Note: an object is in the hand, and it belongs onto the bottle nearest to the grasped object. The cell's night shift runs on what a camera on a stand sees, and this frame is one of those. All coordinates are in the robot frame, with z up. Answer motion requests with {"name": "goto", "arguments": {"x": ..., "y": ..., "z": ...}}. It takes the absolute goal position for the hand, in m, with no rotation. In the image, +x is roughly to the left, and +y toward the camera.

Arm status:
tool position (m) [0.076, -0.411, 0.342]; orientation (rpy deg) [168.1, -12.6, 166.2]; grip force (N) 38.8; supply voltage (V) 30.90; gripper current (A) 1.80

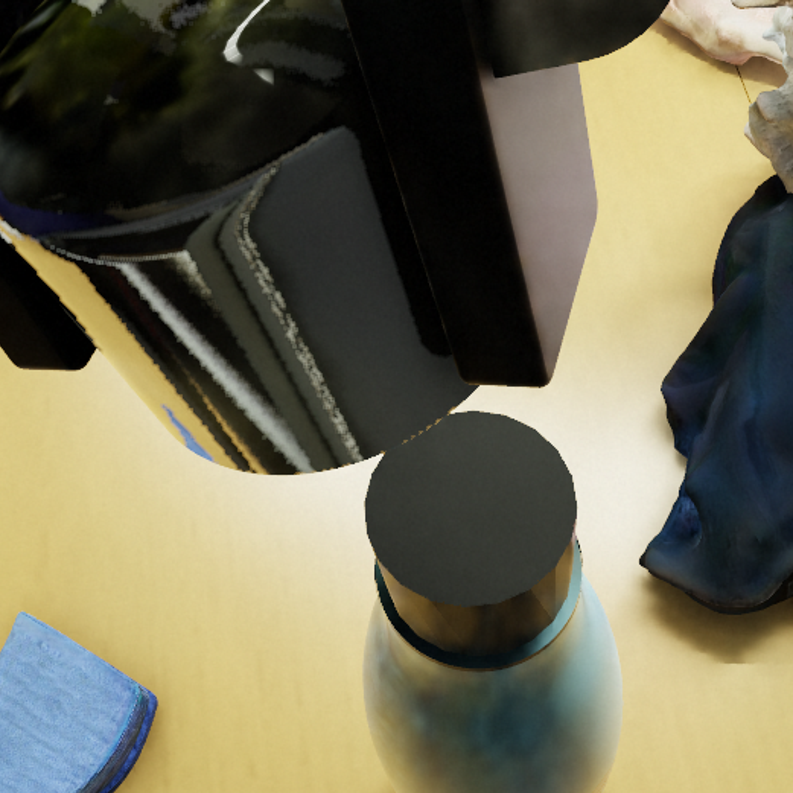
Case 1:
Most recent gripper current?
1.80 A
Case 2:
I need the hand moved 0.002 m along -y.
{"name": "goto", "arguments": {"x": 0.076, "y": -0.413, "z": 0.342}}
